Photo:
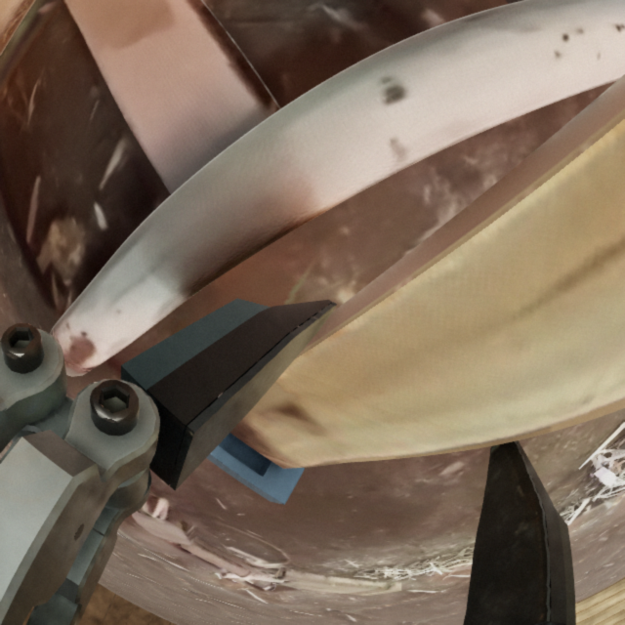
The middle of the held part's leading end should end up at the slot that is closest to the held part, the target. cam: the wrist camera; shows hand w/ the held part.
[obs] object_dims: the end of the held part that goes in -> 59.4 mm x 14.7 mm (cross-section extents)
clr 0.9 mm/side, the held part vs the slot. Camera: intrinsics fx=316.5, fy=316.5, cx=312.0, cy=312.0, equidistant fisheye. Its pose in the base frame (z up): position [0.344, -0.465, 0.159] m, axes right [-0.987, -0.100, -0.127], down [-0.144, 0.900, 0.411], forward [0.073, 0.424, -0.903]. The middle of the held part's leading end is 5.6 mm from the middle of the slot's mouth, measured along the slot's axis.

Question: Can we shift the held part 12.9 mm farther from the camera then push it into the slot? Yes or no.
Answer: No. That move goes the wrong way. Swing the held part's back end 4° farther from the camera, pivoting on its leading end. Shift the held part 12.9 mm closer to the camera. Then push it straight in.
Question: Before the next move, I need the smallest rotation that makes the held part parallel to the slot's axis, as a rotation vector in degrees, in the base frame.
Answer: [2, -2, -2]
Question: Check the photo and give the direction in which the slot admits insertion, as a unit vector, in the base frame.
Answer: [0.50, 0.75, -0.43]
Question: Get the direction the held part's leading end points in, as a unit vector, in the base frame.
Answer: [0.45, 0.75, -0.47]
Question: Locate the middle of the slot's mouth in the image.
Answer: (233, 442)
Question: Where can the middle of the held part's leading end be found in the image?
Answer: (253, 437)
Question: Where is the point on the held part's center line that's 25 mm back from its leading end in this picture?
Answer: (265, 434)
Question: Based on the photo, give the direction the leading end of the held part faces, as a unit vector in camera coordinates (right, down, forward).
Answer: [-0.46, 0.42, 0.78]
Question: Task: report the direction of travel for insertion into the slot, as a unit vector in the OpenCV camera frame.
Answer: [-0.51, 0.42, 0.75]
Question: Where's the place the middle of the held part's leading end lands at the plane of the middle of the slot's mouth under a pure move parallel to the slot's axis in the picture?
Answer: (250, 437)
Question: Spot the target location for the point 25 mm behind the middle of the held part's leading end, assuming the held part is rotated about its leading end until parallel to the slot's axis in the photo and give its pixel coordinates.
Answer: (268, 433)
